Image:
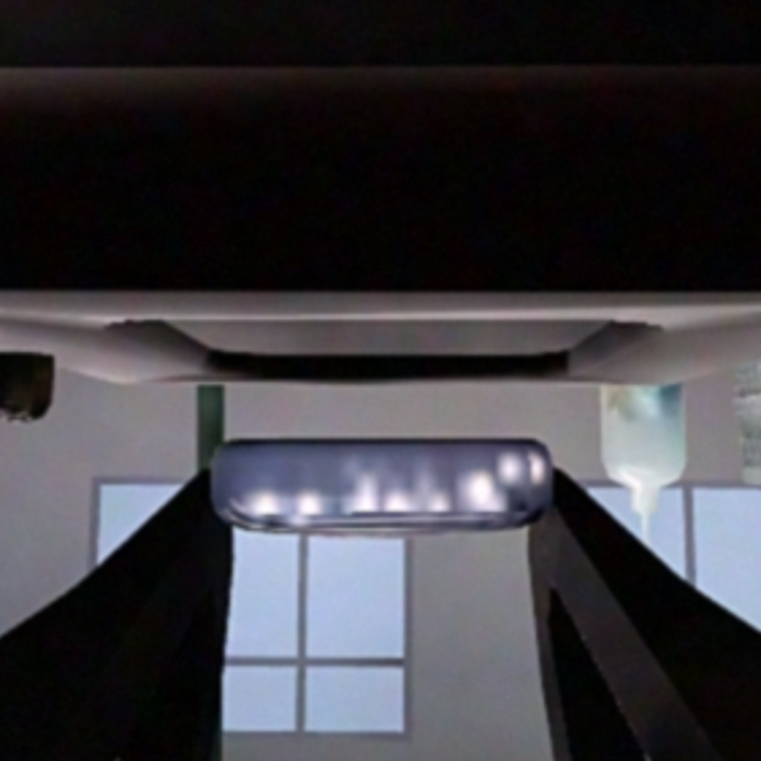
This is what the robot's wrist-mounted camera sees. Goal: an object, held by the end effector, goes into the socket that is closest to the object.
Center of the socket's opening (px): (386, 356)
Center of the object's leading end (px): (378, 441)
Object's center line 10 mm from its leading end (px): (378, 520)
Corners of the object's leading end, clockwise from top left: (201, 438), (565, 437), (499, 443), (248, 444)
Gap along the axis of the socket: 8 mm
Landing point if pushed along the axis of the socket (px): (378, 376)
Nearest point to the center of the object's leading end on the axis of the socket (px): (386, 437)

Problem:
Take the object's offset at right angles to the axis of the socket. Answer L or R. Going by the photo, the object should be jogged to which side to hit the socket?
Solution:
R

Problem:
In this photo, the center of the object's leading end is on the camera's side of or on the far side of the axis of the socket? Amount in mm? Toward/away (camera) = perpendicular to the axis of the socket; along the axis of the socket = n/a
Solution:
Can't tell exactly from this view: somewhere between 18 mm to the far side and 30 mm to the far side. I'd look again from closer, or from another side.

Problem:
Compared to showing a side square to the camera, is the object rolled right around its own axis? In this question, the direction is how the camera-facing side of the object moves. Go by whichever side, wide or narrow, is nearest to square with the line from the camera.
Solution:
Yes
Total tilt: 1°
